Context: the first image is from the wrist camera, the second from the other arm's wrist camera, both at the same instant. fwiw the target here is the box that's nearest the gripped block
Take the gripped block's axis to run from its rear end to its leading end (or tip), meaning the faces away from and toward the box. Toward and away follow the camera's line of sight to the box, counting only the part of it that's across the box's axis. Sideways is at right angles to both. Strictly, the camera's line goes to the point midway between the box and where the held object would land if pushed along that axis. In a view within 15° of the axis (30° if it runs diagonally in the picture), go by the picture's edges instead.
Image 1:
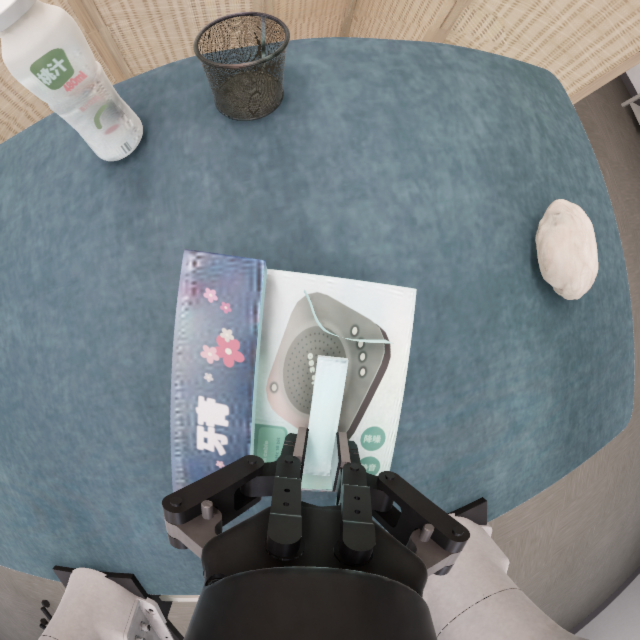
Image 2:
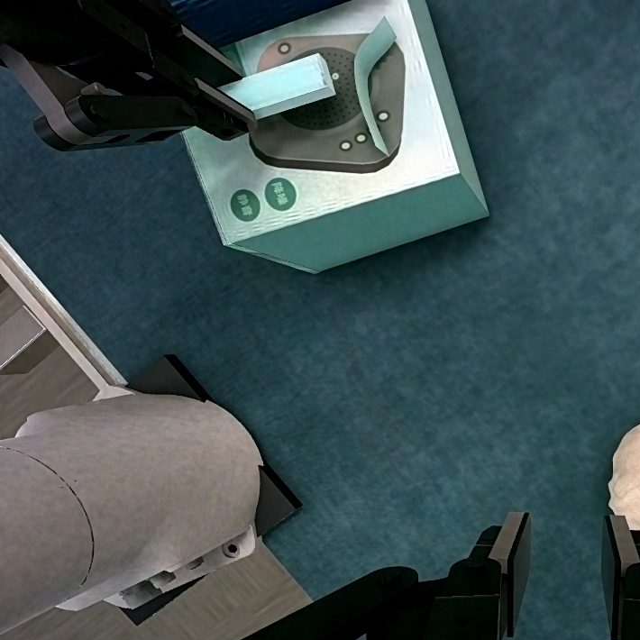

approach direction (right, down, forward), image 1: [-0.12, -0.01, 0.99]
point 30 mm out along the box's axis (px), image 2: (278, 93)
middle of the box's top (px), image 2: (308, 118)
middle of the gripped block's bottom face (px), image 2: (267, 99)
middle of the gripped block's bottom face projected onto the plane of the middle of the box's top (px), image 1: (320, 409)
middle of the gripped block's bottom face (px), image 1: (324, 417)
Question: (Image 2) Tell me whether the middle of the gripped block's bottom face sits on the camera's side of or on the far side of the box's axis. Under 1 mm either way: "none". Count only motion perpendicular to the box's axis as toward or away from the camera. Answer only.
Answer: far side
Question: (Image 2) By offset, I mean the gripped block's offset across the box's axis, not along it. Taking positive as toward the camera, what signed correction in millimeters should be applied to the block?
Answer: +12.0 mm
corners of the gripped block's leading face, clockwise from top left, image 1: (318, 354), (347, 358), (329, 471), (302, 468)
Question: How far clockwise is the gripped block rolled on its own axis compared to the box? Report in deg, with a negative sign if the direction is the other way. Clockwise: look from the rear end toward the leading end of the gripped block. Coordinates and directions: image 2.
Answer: 0.7
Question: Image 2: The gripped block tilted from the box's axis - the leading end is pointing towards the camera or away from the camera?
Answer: towards
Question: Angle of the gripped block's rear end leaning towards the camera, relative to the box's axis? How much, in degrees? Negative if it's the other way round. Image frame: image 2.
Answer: -6.3
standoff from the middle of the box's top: 18.2 mm
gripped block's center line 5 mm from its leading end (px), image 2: (260, 93)
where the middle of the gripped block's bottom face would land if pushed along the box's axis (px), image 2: (286, 114)
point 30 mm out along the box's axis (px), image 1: (338, 404)
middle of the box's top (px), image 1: (331, 392)
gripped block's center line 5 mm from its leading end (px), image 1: (324, 419)
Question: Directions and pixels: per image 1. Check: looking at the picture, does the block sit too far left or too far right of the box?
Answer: Too far left
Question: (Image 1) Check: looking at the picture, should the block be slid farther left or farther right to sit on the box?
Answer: Farther right
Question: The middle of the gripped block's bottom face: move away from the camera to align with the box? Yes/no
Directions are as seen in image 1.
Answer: no
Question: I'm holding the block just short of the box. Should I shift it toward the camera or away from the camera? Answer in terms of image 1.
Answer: I should shift it toward the camera.
